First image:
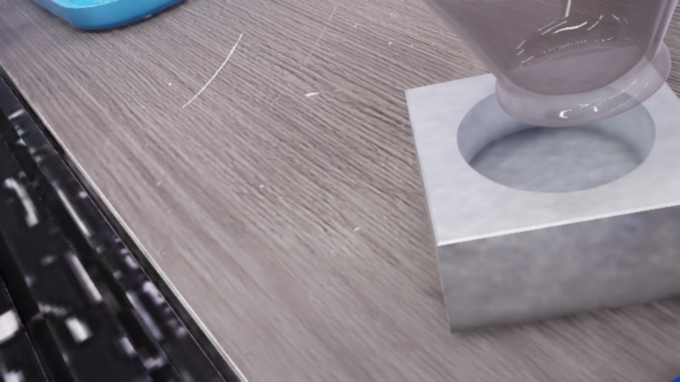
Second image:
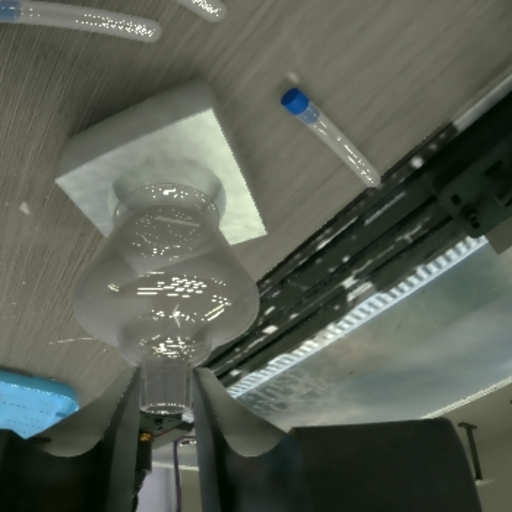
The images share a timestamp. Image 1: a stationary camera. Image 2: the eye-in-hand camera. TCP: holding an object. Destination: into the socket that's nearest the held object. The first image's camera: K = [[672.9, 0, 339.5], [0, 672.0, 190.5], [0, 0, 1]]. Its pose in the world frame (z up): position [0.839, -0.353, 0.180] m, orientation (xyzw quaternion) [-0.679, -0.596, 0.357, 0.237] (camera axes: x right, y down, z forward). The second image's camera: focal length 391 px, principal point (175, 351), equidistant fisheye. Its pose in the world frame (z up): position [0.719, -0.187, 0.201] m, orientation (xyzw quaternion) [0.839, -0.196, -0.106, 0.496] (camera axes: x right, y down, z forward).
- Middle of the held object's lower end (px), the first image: (579, 81)
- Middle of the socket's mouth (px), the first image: (552, 130)
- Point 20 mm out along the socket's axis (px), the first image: (552, 78)
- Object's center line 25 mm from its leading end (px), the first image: (566, 6)
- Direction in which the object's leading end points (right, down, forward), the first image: [0.35, 0.77, 0.54]
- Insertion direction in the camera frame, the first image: [0.20, 0.75, 0.63]
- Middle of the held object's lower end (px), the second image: (166, 216)
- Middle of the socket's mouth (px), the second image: (167, 204)
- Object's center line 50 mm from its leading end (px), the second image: (165, 312)
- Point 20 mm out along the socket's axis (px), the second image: (167, 230)
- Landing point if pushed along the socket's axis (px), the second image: (166, 192)
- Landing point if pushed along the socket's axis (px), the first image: (578, 131)
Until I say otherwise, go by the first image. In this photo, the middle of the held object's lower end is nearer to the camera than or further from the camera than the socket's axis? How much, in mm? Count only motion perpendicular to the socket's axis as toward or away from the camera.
Nearer, 1 mm
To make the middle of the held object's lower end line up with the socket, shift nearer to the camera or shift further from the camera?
Further
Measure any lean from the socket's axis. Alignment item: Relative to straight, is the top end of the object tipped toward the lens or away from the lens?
The top end is tipped 2.6° away from the lens.
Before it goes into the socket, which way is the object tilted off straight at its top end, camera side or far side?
Far side
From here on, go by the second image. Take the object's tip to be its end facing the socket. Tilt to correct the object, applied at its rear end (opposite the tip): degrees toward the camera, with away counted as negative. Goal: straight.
10.1°
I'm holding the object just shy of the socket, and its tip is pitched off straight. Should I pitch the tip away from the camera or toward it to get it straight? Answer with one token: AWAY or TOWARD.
AWAY
